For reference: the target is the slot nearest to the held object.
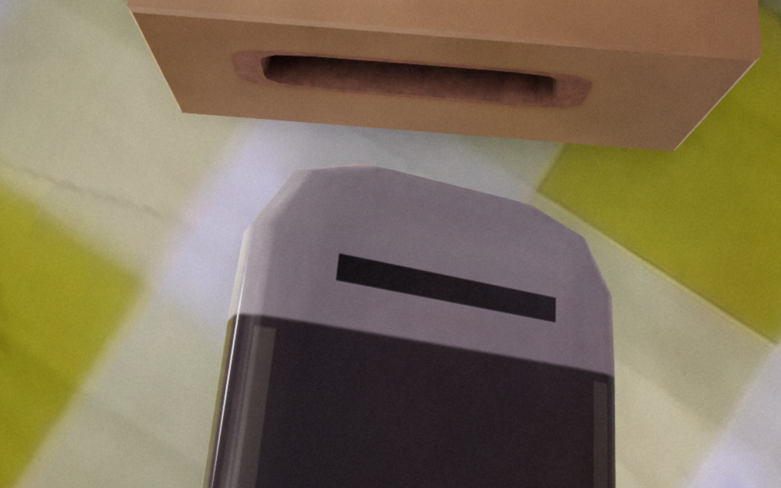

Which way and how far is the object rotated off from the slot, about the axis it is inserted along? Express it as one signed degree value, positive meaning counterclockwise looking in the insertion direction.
-21.0°

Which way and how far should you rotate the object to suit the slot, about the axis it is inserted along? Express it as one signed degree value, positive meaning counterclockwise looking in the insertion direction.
+21.0°

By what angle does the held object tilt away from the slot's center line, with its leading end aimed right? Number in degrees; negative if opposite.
0.5

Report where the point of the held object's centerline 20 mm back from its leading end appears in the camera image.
[428, 423]

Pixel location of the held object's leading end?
[443, 192]

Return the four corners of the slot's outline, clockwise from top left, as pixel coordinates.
[258, 51], [566, 76], [552, 106], [266, 83]

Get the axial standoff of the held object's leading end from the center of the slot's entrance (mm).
20 mm

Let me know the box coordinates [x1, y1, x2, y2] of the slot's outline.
[258, 51, 566, 106]

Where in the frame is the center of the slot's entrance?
[410, 80]

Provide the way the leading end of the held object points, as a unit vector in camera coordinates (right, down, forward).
[0.09, -0.94, 0.32]

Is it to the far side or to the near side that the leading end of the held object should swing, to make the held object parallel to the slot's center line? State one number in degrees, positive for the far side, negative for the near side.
-1.4

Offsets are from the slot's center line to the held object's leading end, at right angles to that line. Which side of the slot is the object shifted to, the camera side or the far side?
The camera side, 16 mm.

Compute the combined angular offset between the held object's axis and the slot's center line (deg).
1.5 deg
